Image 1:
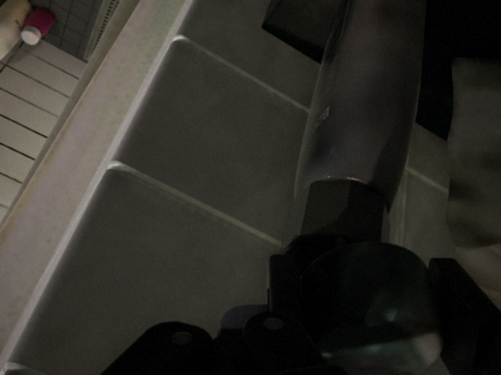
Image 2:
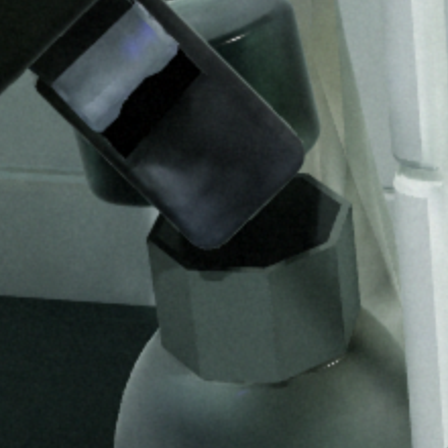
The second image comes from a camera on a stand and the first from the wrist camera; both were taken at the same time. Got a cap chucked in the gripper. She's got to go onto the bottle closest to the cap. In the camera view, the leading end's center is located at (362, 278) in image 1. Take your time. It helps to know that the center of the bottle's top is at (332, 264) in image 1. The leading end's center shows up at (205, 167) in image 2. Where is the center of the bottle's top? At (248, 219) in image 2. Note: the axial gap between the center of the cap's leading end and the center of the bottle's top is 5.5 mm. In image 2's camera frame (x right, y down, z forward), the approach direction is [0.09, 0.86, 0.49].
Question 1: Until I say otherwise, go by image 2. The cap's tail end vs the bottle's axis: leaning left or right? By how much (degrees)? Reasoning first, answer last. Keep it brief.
Leading end at (205, 167)
10 mm back along its center line: (190, 106)
If it were straight, that would be at (198, 110)
The difference has a component of 7.6 px left
At about 6.6 px/mm, that's 7.6 / 6.6 = 1.2 mm
Its tail end leans asin(1.2 / 10) = 7° that way, so its leading end points right
So: Left, 7 deg
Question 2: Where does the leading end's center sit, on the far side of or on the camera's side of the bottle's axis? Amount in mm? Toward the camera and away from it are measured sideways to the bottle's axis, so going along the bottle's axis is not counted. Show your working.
Image 2: leading end at (205, 167), bottle at (248, 219)
Image 1: leading end at (362, 278), bottle at (332, 264)
Let g be the gap along the axis, d the offset away from image 2's camera, and s the offset to the right in image 2
s ≈ -5.6 mm
In image 2 it looks 8.6 mm out along the axis: 0.86 g + 0.5 d = 8.6
In image 1 it looks 8.6 mm across the axis (right is positive): 0.98 d - 0.19 s = 8.6
Solving: g = 5.5 mm, d = 7.7 mm
So: Far side, 7.7 mm
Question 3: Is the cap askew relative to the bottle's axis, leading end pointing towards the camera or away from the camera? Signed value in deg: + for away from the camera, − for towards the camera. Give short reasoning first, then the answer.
Leading end at (205, 167)
10 mm back along its center line: (190, 106)
If it were straight, that would be at (198, 110)
The difference has a component of 6.0 px away from the camera
At about 3.04 px/mm, that's 6.0 / 3.04 = 2.0 mm
Its tail end leans asin(2.0 / 10) = 12° that way, so its leading end points towards the camera
So: -12
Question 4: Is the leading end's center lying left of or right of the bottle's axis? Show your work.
Leading end at (205, 167), bottle at (248, 219)
Gap along the axis ≈ 5.5 mm
Pushed straight on, it lands at (209, 198)
Its miss has a component of 36.6 px left
Scale that way ≈ 6.53 px/mm
Offset = 36.6 / 6.53 = 5.6 mm
So: Left
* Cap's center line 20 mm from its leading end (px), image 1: (372, 343)
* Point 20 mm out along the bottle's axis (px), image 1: (323, 325)
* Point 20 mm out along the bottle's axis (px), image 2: (235, 102)
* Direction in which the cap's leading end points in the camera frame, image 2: [0.22, 0.92, 0.31]
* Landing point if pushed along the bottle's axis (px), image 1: (364, 262)
